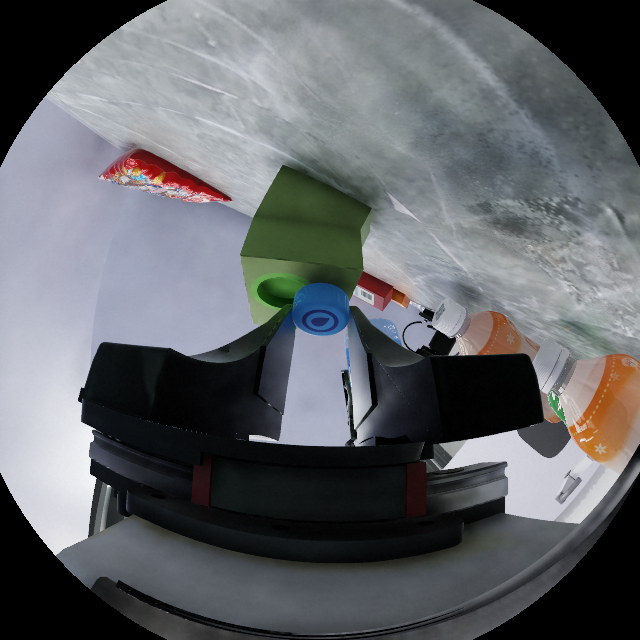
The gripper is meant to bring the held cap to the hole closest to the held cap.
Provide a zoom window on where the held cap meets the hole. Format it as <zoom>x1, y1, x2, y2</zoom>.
<zoom>210, 200, 440, 430</zoom>
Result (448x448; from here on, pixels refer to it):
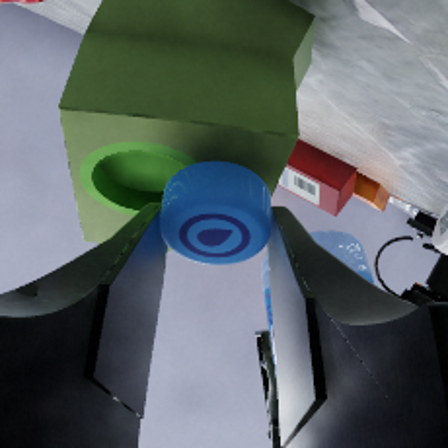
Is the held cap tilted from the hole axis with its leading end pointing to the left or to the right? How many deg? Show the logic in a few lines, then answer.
Leading end at (217, 200)
10 mm back along its center line: (215, 225)
If it were straight, that would be at (215, 229)
The difference has a component of 0.8 px to the left
At about 3.38 px/mm, that's 0.8 / 3.38 = 0.2 mm
Its rear end leans asin(0.2 / 10) = 1° that way, so its leading end points to the right
=> Right, 1°
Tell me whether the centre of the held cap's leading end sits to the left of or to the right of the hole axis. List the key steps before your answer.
Leading end at (217, 200), hole at (144, 184)
Gap along the axis ≈ 5.1 mm
Pushed straight in, it lands at (217, 187)
Its miss has a component of 73.4 px to the right
Scale that way ≈ 3.18 px/mm
Offset = 73.4 / 3.18 = 23.1 mm
=> Right
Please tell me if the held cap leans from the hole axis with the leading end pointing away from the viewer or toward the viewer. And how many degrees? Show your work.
If it were straight, the held cap would be seen about 58° from end-on
It's seen about 48° from end-on
Its rear end leans 58 - 48 = 10° toward the viewer, so its leading end points away from the viewer
=> Away, 10°
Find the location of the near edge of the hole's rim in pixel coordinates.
(144, 151)
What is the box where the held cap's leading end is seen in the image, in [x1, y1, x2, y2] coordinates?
[163, 161, 270, 234]
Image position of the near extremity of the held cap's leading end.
(224, 161)
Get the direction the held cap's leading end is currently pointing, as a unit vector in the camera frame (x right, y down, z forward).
[0.05, -0.78, 0.62]
